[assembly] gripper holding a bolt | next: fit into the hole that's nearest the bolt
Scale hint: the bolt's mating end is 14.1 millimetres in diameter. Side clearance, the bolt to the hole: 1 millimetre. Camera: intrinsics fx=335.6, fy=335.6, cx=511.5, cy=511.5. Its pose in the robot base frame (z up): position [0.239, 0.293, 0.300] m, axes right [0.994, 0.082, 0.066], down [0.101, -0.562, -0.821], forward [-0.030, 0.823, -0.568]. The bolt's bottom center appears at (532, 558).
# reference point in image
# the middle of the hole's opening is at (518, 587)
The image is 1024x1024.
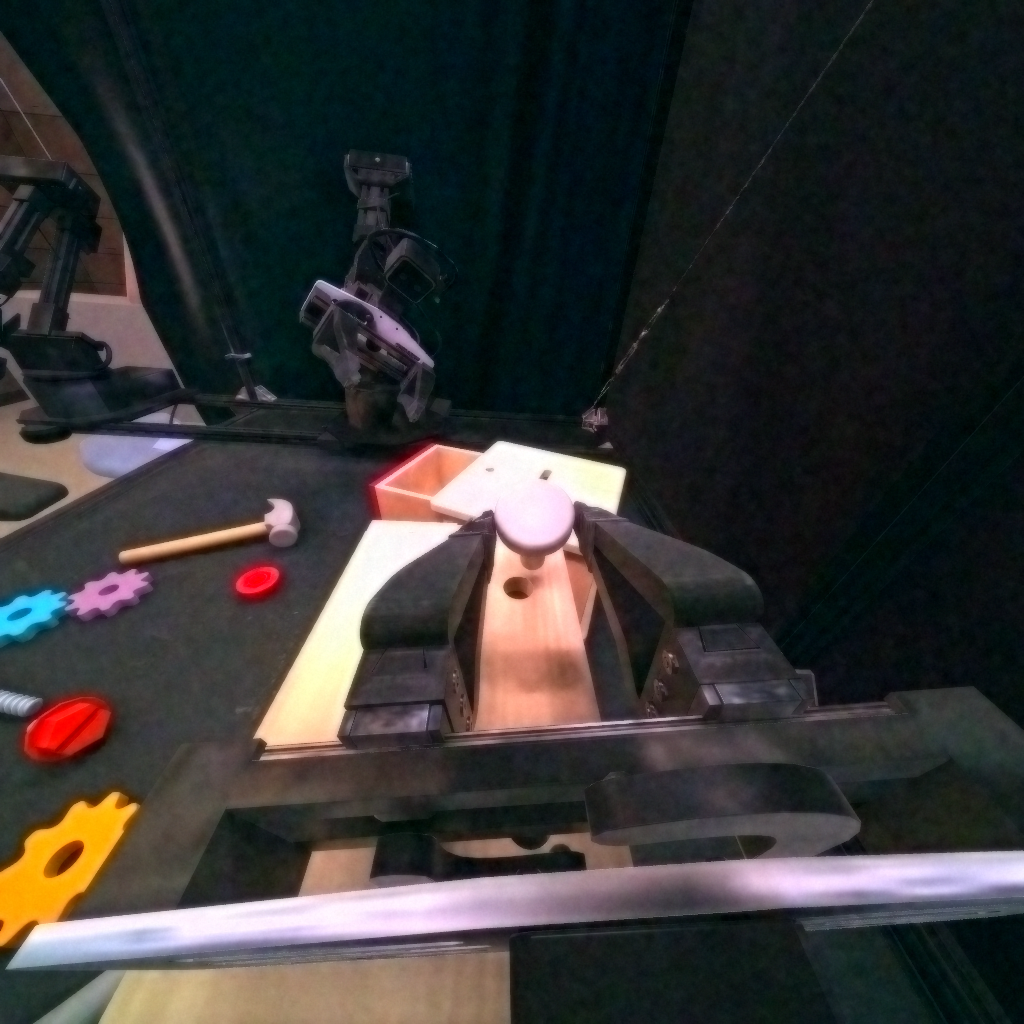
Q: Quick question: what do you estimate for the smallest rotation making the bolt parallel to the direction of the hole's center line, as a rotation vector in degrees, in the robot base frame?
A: [-27, 4, 0]
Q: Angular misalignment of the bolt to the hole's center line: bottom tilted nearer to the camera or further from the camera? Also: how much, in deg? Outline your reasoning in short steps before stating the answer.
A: If it were straight, the bolt would be seen about 48° from end-on
It's seen about 21° from end-on
Its rear end leans 48 - 21 = 27° nearer to the camera, so its bottom points further from the camera
So: 27° further
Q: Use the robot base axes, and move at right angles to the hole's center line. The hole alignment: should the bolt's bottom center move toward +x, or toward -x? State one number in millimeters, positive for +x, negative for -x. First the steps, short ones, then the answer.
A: Move to the right ≈ -5.7 mm, along [1.00, -0.04, 0.00]
Move further from the camera ≈ -12.7 mm, along [0.04, 1.00, 0.00]
x: -5.7 × 1.0 + -12.7 × 0.04 = -6.2 mm
So: -6.2
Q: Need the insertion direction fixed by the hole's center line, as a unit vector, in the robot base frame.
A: [0.00, 0.00, -1.00]
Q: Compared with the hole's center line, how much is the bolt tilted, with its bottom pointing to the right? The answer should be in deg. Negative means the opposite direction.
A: +2
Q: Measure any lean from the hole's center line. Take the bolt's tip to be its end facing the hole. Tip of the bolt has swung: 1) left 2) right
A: 2
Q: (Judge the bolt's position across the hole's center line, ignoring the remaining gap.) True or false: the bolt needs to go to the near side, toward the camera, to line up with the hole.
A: True
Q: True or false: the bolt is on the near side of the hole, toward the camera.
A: False
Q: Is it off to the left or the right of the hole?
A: right
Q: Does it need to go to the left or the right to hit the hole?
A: left
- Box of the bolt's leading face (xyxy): [520, 547, 544, 570]
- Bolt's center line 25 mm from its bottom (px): (533, 540)
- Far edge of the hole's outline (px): (519, 576)
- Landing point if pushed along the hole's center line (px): (530, 572)
